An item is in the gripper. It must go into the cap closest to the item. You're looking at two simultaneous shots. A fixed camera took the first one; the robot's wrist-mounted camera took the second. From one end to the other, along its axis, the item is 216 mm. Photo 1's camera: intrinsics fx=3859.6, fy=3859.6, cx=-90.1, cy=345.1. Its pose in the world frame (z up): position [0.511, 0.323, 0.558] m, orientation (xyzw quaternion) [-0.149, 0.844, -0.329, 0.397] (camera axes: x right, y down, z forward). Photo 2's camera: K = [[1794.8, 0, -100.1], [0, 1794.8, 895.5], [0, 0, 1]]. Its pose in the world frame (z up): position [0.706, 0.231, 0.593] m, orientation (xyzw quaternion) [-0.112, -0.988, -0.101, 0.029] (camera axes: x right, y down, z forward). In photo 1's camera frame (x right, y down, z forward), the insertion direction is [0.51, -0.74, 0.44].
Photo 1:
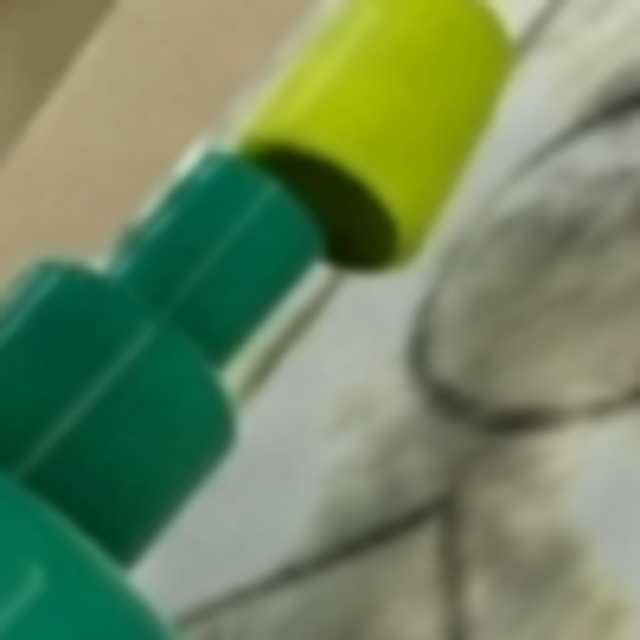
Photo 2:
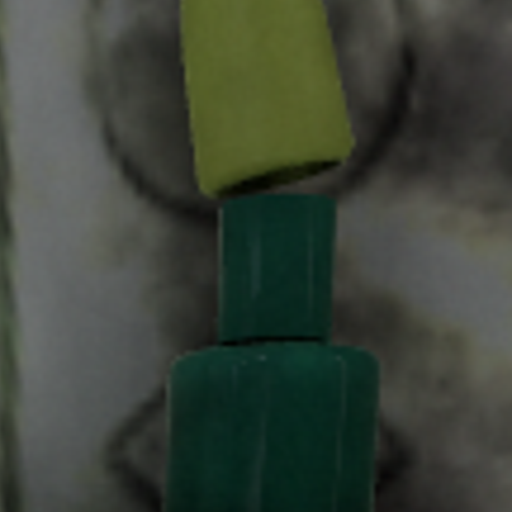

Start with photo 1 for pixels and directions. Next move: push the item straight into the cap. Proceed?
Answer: Not yet. Tilt the item's rear end 7° right and 10° closer to the camera, pivoting on its leading end. Shift the item 3 mm right and 1 mm farther from the camera. Then guide it straight in.
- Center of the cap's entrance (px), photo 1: (320, 209)
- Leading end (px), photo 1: (262, 205)
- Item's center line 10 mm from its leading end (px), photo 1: (148, 336)
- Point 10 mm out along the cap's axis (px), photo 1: (234, 343)
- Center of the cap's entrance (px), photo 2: (277, 178)
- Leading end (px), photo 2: (278, 204)
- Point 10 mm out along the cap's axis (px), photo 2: (299, 311)
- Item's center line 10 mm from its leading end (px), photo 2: (273, 342)
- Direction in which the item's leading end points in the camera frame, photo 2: [0.00, -0.98, -0.19]
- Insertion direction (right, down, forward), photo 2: [-0.21, -0.95, -0.21]
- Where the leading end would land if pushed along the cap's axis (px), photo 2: (273, 174)
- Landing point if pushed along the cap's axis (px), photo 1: (281, 176)
